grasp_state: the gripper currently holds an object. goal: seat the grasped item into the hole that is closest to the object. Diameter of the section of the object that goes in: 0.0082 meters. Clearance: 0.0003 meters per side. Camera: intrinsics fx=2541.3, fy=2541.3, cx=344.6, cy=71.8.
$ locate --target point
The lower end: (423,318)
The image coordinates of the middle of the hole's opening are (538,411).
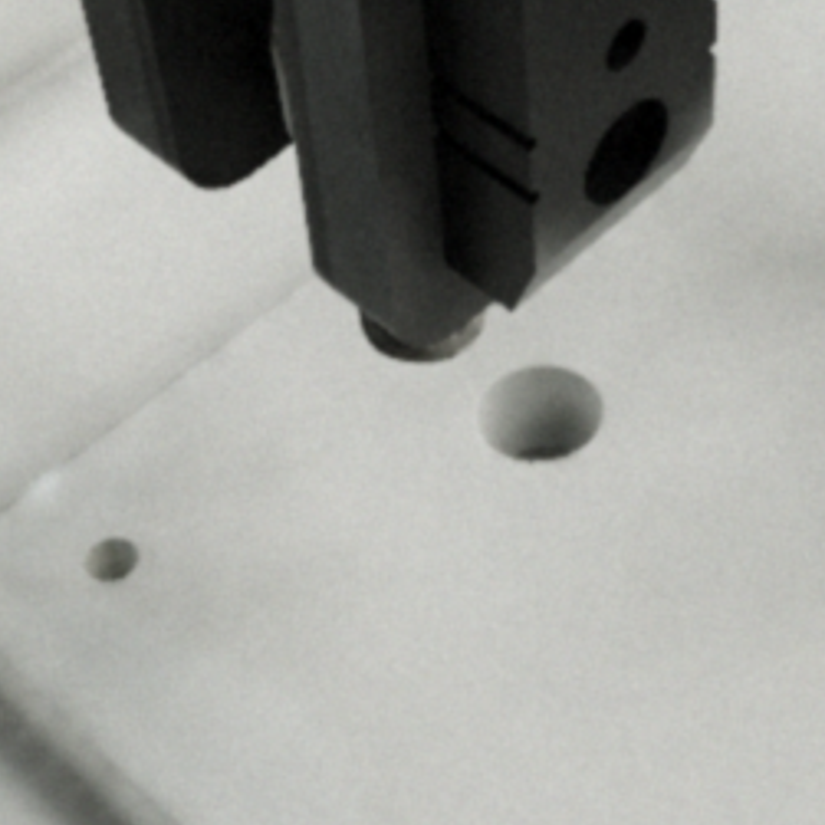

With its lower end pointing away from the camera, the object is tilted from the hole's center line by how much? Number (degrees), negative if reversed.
6
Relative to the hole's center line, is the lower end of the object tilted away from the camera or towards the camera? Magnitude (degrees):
6° away
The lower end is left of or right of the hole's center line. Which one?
Left
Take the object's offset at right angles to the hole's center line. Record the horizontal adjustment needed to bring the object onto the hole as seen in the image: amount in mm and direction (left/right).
7.0 mm right
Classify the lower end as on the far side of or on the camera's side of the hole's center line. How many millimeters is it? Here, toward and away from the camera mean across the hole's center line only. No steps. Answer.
7.6 mm to the camera's side
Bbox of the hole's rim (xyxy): [477, 366, 600, 459]
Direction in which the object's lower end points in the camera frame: [0.11, 0.68, 0.72]
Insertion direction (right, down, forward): [0.12, 0.75, 0.65]
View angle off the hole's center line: 41°
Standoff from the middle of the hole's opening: 19.0 mm
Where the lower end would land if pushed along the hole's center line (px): (450,505)
